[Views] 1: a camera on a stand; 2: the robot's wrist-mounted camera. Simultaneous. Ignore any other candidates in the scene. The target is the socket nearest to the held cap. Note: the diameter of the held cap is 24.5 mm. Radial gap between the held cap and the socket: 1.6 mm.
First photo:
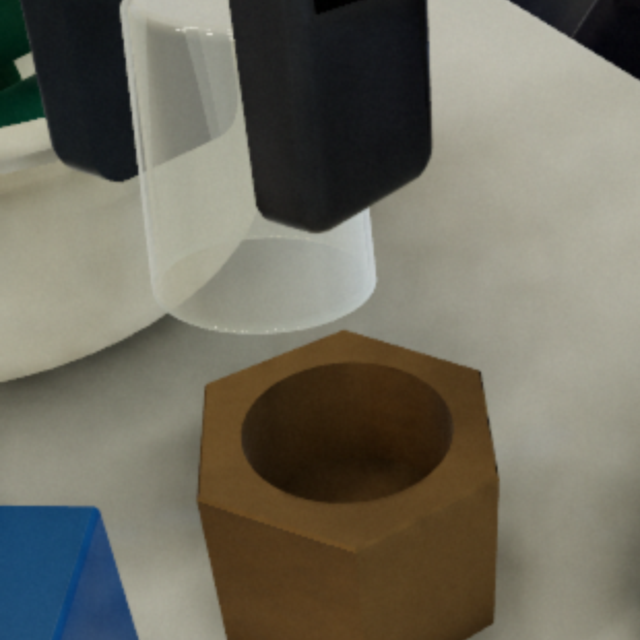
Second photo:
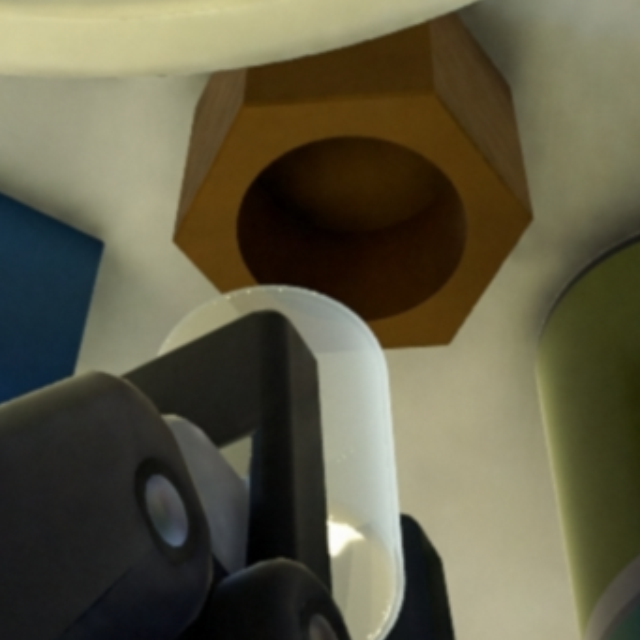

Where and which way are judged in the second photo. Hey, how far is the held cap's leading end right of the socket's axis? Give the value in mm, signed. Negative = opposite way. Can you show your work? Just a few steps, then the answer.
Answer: Leading end at [270, 386], socket at [351, 233]
Gap along the axis ≈ 27.0 mm
Pushed straight in, it lands at [281, 231]
Its miss has a component of 70.5 px left
Scale that way ≈ 8.36 px/mm
Offset = 70.5 / 8.36 = 8.4 mm
=> -8.4
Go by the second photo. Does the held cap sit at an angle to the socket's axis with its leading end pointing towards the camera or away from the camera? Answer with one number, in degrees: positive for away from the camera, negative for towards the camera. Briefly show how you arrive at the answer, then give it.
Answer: Leading end at [270, 386]
10 mm back along its center line: [272, 444]
If it were straight, that would be at [265, 456]
The difference has a component of 10.4 px towards the camera
At about 7.4 px/mm, that's 10.4 / 7.4 = 1.4 mm
Its rear end leans asin(1.4 / 10) = 8° that way, so its leading end points away from the camera
=> 8
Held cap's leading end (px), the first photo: [267, 281]
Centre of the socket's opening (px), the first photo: [349, 428]
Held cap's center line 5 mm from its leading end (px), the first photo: [262, 241]
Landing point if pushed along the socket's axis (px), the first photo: [289, 450]
